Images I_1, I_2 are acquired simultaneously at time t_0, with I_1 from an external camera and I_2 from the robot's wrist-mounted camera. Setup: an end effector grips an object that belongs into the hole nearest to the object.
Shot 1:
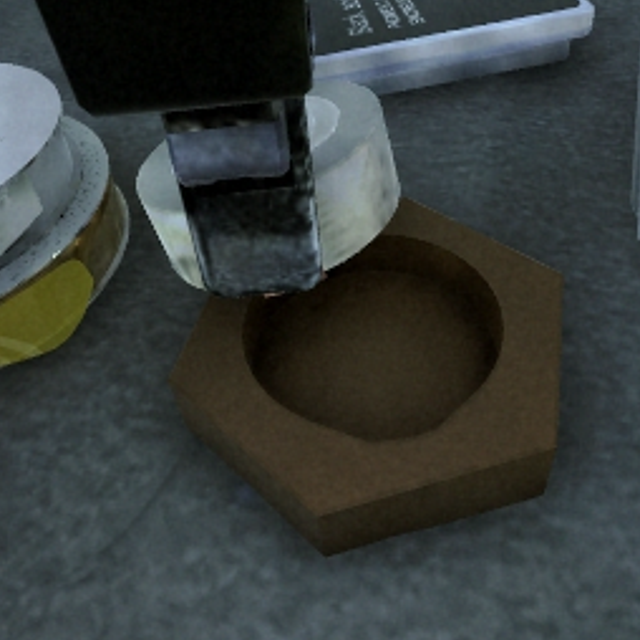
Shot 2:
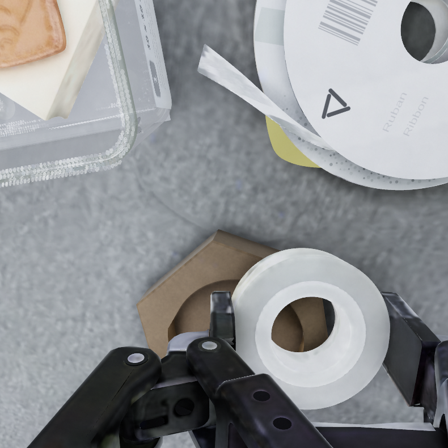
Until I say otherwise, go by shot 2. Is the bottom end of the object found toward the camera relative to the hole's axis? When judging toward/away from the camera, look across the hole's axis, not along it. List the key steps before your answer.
Shot 2: leading end at (296, 318), hole at (234, 340)
Shot 1: leading end at (282, 219), hole at (370, 323)
Let g be the gap along the axis, d the offset away from shot 2's camera, and s the offset to the right in shot 2
s ≈ 23.1 mm
In shot 2 it looks -12.9 mm out along the axis: 0.49 g + 0.87 d - 0.11 s = -12.9
In shot 1 it looks 24.2 mm out along the axis: 0.66 g + 0.75 s = 24.2
Solving: g = 10.4 mm, d = -17.8 mm
Answer: Yes
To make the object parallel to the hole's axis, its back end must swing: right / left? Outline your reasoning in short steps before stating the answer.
Leading end at (296, 318)
10 mm back along its center line: (301, 326)
If it were straight, that would be at (297, 331)
The difference has a component of 4.0 px right
At about 2.89 px/mm, that's 4.0 / 2.89 = 1.4 mm
Its back end leans asin(1.4 / 10) = 8° that way, so its leading end points left
Answer: Left
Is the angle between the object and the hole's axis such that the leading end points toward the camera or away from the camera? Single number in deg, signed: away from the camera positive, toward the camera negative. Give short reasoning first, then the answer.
Leading end at (296, 318)
10 mm back along its center line: (301, 326)
If it were straight, that would be at (297, 331)
The difference has a component of 4.7 px toward the camera
At about 2.56 px/mm, that's 4.7 / 2.56 = 1.8 mm
Its back end leans asin(1.8 / 10) = 10° that way, so its leading end points away from the camera
Answer: 10
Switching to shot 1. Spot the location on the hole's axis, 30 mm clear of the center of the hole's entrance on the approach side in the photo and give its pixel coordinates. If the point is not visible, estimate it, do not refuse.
(363, 210)
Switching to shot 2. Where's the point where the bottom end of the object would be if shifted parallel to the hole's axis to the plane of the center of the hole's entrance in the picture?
(296, 307)
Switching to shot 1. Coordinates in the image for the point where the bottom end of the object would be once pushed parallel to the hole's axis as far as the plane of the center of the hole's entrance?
(288, 254)
